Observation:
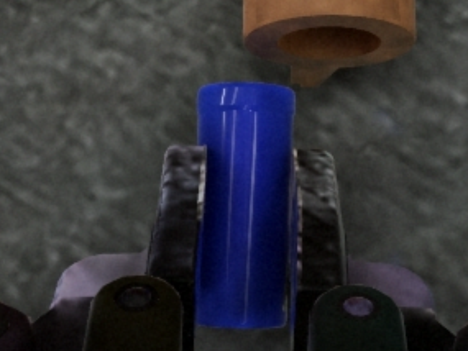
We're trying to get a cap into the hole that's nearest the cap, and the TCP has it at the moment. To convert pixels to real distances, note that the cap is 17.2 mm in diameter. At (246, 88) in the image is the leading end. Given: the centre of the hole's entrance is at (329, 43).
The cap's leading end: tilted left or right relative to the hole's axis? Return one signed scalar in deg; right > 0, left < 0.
1

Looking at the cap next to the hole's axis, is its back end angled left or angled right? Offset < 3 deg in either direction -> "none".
none

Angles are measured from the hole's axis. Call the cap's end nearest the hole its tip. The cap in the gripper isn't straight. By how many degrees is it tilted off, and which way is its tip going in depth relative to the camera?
7°, tip toward the camera

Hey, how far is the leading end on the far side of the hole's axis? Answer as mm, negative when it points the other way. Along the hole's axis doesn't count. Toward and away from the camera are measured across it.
4.1

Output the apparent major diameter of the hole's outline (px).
104 px

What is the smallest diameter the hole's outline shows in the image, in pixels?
32 px

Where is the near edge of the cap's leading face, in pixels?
(244, 80)

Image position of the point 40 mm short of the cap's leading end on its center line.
(240, 323)

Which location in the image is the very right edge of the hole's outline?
(381, 43)

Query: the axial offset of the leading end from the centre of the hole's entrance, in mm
7.1 mm

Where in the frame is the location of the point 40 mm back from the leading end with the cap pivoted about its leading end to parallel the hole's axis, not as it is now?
(243, 323)

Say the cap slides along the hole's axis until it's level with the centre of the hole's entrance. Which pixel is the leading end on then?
(247, 50)

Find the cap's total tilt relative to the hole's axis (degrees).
7 deg
